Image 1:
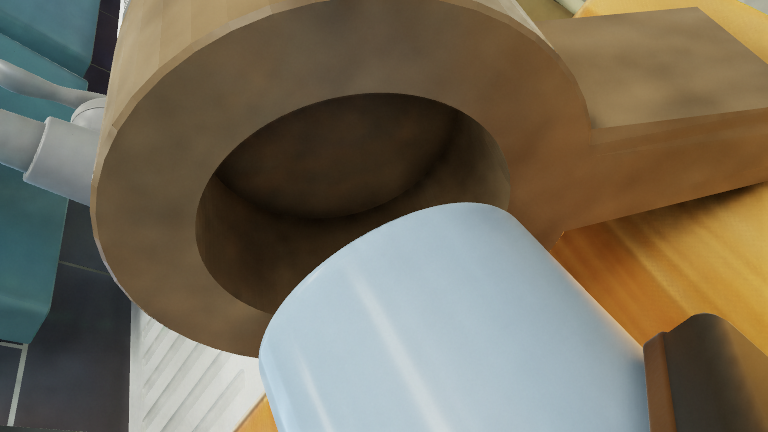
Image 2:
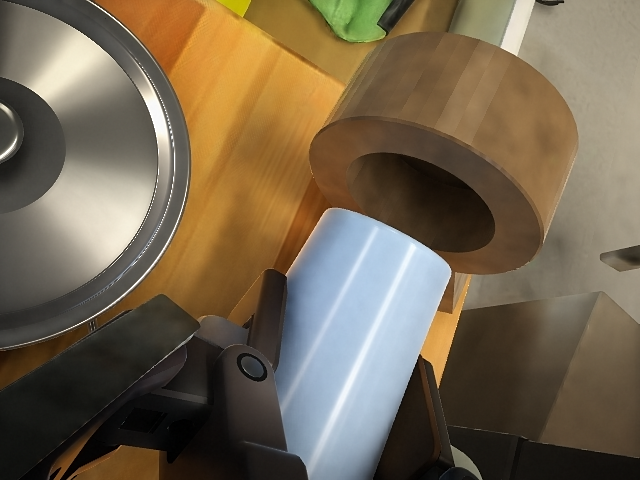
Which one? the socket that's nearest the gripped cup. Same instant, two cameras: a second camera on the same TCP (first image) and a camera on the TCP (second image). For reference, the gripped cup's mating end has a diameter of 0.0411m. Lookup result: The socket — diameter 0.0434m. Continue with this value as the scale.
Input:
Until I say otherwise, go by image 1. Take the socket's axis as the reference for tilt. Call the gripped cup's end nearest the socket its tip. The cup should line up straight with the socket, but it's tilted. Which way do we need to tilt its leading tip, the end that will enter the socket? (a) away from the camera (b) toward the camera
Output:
a

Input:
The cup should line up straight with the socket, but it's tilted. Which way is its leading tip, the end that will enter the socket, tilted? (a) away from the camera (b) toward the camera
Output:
b

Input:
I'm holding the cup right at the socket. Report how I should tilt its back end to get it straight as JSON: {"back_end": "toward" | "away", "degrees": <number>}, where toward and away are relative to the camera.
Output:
{"back_end": "toward", "degrees": 7}

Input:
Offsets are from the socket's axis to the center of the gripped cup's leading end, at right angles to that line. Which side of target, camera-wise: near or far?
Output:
Far.

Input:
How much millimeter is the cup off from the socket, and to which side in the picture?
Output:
2 mm to the right

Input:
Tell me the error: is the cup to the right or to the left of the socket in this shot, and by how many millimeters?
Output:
To the right, 2 millimeters

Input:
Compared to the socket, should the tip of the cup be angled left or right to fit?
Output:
Right.

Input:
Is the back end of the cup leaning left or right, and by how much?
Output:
Right, 14°

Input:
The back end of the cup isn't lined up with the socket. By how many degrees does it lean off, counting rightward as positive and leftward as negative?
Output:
+14°
